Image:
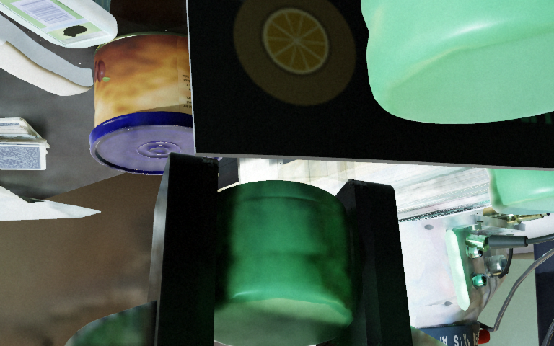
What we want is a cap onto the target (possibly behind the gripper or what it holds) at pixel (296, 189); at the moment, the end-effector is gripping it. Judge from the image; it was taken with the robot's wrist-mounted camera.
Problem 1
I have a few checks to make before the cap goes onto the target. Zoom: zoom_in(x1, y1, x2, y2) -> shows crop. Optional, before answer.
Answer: zoom_in(90, 26, 410, 346)
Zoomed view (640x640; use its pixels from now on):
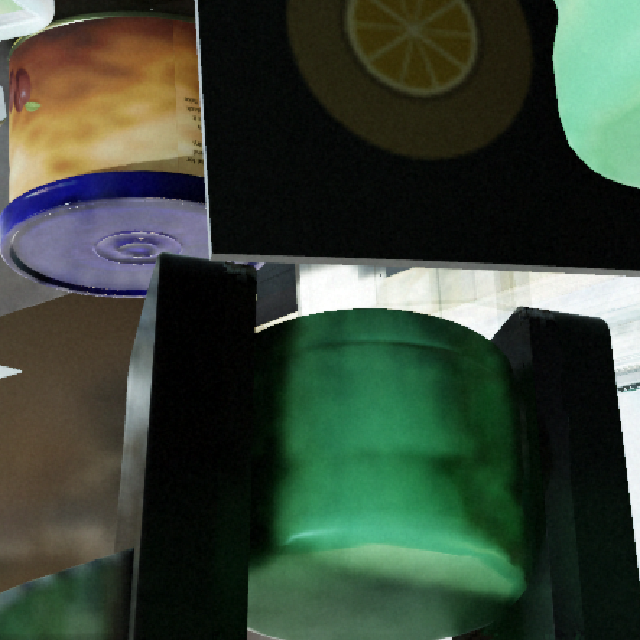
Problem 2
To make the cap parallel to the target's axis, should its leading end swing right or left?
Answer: Left
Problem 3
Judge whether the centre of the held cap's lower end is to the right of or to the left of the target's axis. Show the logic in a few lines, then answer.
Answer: Leading end at (364, 386), target at (413, 326)
Gap along the axis ≈ 4.8 mm
Pushed straight on, it lands at (360, 330)
Its miss has a component of 53.2 px left
Scale that way ≈ 11.82 px/mm
Offset = 53.2 / 11.82 = 4.5 mm
Answer: Left
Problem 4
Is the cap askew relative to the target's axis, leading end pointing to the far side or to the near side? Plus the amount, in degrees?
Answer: Far side, 20 deg
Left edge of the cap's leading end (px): (214, 393)
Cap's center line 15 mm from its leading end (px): (367, 555)
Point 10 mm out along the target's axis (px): (422, 444)
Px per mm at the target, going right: 11.8
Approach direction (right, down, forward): [-0.07, -0.97, 0.23]
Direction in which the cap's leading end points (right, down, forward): [-0.02, -0.84, 0.55]
